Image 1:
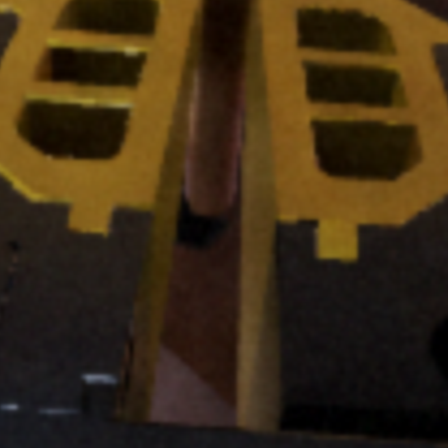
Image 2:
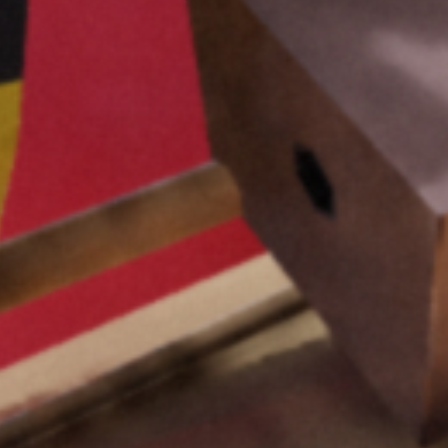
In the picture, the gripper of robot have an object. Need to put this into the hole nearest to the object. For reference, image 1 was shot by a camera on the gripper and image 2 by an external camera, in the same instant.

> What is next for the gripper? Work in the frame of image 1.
Shift the object 2.0 mm left and 3.0 mm to the far side. Then slide it straight in.
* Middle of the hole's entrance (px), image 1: [193, 219]
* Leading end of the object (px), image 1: [209, 196]
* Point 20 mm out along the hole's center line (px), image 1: [202, 135]
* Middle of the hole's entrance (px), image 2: [314, 181]
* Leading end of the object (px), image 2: [228, 187]
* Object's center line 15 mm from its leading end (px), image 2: [109, 234]
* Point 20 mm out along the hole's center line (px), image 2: [165, 242]
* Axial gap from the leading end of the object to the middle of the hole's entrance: 10.1 mm
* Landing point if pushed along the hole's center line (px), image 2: [300, 159]
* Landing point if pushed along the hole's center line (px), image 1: [204, 237]
